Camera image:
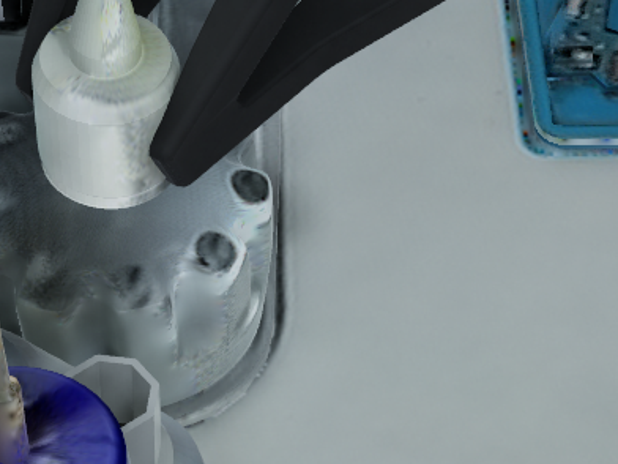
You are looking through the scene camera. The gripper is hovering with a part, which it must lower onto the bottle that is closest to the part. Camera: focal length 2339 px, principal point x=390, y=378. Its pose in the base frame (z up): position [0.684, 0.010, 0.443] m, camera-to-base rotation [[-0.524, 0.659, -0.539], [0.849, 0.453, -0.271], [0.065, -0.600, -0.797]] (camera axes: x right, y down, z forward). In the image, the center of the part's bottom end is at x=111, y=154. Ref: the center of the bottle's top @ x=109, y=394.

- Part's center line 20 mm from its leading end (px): x=108, y=63
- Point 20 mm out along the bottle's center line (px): x=105, y=324
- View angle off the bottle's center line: 37°
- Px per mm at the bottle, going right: 5.7
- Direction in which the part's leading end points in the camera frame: [-0.07, 0.61, 0.79]
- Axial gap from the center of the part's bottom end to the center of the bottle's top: 59.1 mm
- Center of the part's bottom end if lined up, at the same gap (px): x=97, y=169
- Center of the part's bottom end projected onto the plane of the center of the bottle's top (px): x=121, y=380
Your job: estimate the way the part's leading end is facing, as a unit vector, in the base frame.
[0.02, 0.00, -1.00]
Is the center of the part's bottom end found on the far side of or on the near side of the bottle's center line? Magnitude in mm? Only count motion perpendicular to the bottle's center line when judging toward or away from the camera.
Far side, 2.9 mm
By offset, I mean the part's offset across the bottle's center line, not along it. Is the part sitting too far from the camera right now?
Yes
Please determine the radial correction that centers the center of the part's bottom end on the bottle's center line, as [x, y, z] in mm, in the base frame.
[3.7, 0.0, 0.0]
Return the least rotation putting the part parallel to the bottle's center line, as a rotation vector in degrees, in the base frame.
[0, 1, 0]
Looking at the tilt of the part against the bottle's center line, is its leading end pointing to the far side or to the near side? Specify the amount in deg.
Near side, 1°
